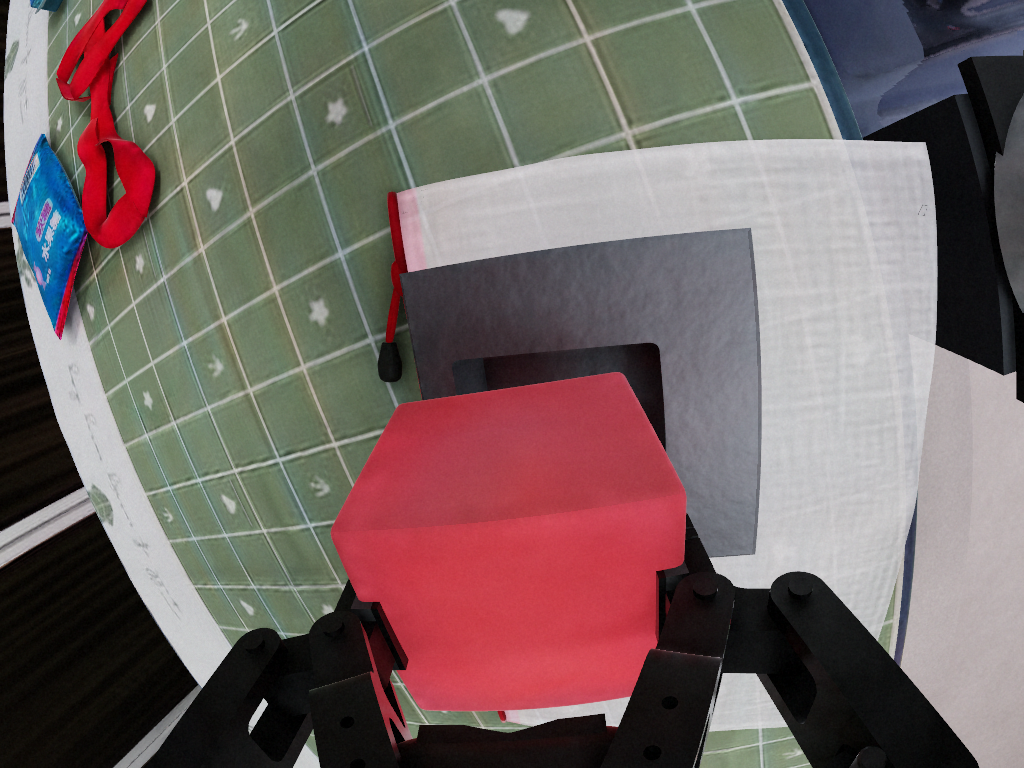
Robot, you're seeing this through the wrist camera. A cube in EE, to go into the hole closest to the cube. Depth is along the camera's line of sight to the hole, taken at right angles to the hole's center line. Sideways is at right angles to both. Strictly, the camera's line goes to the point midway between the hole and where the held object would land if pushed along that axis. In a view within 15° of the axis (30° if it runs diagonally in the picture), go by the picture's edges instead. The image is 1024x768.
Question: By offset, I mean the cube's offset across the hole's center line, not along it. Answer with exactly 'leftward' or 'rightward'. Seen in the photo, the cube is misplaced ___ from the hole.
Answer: leftward
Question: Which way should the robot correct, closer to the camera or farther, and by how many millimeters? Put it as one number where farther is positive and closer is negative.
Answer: -5 mm
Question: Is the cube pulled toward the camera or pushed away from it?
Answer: pushed
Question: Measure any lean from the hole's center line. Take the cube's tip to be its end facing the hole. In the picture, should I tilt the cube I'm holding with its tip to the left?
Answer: No
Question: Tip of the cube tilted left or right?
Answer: Left
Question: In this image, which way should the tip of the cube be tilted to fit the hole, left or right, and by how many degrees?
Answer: Right, 15 degrees
